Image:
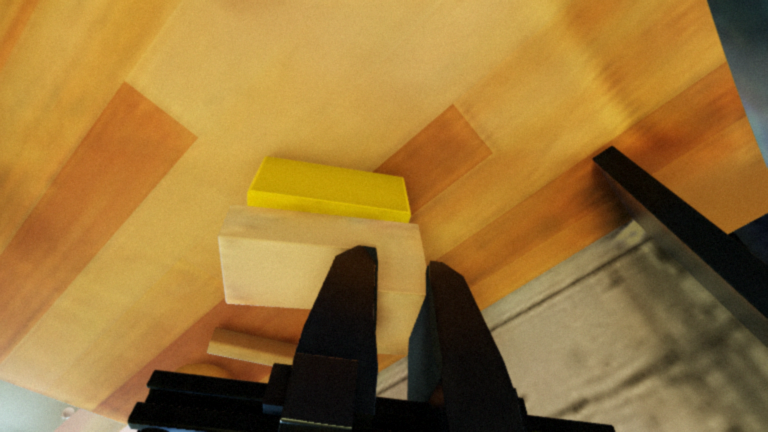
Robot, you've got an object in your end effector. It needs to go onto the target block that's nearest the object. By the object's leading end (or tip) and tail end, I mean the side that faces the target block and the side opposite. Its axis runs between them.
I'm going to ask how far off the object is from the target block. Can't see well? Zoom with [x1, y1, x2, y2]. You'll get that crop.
[180, 50, 490, 360]
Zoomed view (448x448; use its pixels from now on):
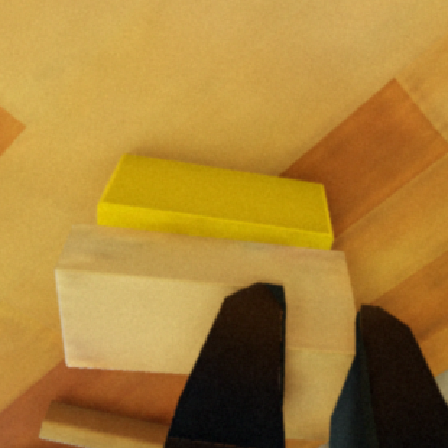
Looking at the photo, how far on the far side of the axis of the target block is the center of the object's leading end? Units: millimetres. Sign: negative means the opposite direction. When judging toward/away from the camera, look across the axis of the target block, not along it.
-8.3
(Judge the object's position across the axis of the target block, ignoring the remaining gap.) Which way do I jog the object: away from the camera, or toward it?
away
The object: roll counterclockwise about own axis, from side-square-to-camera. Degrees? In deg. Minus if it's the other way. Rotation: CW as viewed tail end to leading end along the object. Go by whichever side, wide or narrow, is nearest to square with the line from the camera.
-0.7
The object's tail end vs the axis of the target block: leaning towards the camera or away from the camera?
Away
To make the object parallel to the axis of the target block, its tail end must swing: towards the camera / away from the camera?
Towards
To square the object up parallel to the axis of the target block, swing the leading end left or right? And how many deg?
1.1 deg right
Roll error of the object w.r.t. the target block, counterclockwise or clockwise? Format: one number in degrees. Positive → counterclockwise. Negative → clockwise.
1.3
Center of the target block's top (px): [213, 266]
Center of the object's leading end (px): [209, 285]
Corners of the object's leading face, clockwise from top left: [73, 221], [345, 250], [318, 337], [82, 317]
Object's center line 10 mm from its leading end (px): [205, 317]
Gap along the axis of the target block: 18.4 mm
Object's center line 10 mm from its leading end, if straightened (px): [205, 314]
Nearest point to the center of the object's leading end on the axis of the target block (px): [207, 312]
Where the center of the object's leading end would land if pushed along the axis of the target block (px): [214, 240]
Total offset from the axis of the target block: 8.3 mm
